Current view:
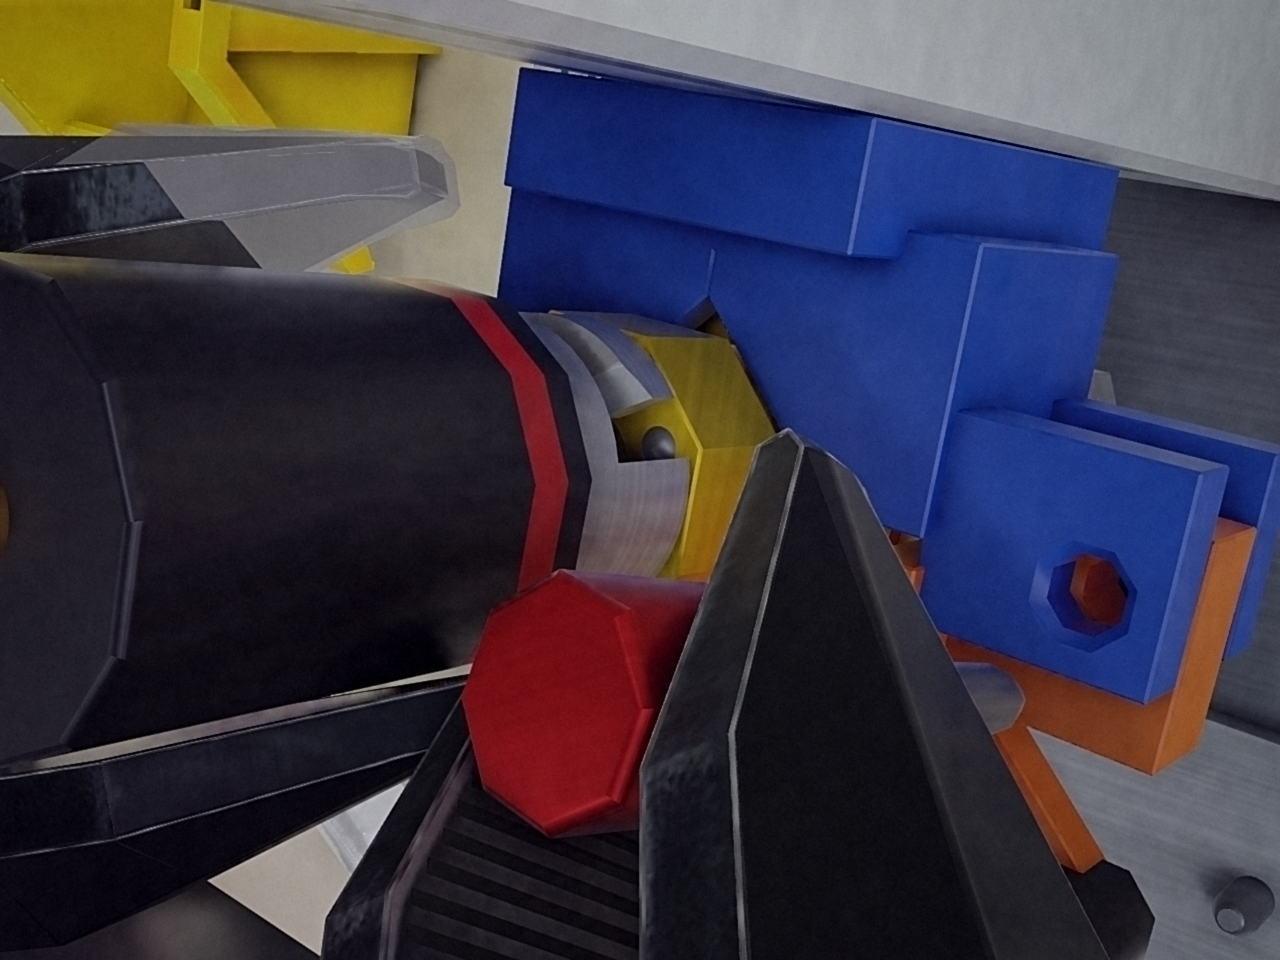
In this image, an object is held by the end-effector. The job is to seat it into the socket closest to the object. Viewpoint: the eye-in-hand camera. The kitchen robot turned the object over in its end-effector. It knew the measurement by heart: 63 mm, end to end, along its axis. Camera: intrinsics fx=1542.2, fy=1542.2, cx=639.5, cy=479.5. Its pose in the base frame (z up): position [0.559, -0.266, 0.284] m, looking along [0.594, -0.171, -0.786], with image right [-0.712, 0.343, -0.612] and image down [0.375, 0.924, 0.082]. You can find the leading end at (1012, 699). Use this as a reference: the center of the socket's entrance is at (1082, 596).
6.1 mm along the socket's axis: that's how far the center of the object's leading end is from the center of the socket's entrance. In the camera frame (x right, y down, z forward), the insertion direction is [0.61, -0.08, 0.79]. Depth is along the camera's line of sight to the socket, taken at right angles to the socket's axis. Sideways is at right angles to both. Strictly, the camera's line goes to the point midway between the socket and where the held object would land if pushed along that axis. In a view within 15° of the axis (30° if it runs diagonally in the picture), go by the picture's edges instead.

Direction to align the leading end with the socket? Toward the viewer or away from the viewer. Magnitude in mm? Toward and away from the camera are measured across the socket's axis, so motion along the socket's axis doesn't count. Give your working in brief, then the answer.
Leading end at (1012, 699), socket at (1082, 596)
Gap along the axis ≈ 6.1 mm
Pushed straight in, it lands at (1039, 687)
Its miss has a component of 76.5 px away from the viewer
Scale that way ≈ 9.9 px/mm
Offset = 76.5 / 9.9 = 7.7 mm
Final answer: 7.7 mm toward
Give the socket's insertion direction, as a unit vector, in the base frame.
[0.00, 0.00, -1.00]
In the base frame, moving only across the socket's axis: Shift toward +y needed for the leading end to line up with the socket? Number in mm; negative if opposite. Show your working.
Move toward the bottom of the picture ≈ -6.2 mm, along [-0.04, 1.00, 0.00]
Move away from the viewer ≈ -7.7 mm, along [1.00, 0.04, 0.00]
y: -6.2 × 1.0 + -7.7 × 0.04 = -6.5 mm
Final answer: -6.5
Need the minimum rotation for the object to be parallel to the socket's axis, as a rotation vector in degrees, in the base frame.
[-11, 3, 0]
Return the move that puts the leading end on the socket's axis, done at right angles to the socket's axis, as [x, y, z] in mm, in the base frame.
[-7.4, -6.5, 0.0]
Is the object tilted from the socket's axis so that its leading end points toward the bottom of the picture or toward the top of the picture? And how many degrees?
10° down
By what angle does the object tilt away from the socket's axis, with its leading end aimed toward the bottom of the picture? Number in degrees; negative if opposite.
10
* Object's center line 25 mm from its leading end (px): (870, 700)
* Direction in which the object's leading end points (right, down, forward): [0.63, 0.11, 0.77]
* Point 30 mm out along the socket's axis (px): (931, 651)
